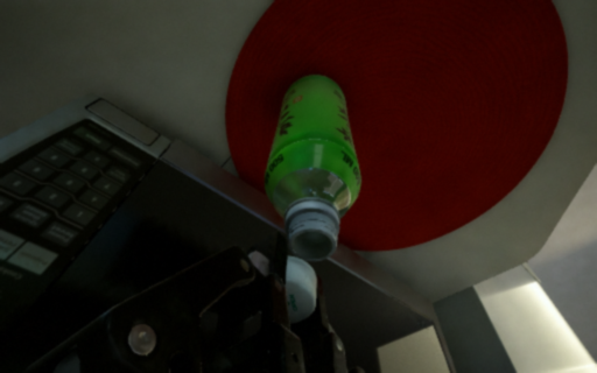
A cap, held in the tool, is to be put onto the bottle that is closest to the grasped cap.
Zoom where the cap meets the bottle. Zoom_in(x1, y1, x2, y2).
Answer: zoom_in(210, 180, 370, 340)
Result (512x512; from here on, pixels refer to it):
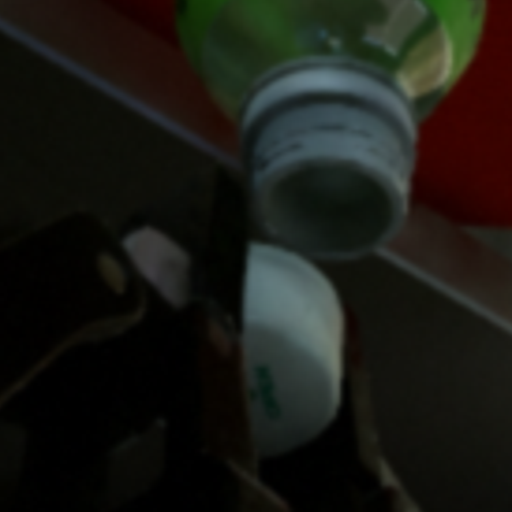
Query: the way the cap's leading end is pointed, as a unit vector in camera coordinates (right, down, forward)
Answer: [0.07, -0.44, 0.89]
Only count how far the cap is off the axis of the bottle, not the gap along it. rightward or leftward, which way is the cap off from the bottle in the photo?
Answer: leftward
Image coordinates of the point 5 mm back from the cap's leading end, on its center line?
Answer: (247, 333)
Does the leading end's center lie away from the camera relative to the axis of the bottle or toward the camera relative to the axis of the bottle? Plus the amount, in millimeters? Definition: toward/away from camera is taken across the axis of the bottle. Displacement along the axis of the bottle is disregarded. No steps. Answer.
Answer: Away, 13.7 mm
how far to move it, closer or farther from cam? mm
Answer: closer, 13.7 mm
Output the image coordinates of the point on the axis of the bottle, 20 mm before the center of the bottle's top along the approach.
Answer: (326, 315)
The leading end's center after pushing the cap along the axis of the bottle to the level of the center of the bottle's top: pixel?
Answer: (255, 262)
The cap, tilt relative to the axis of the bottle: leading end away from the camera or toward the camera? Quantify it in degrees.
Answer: Away, 10 degrees
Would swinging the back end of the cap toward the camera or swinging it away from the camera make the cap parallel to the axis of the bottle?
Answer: Away
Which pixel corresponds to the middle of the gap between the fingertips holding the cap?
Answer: (242, 268)
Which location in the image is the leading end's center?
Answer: (250, 310)
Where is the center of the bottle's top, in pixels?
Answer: (327, 212)
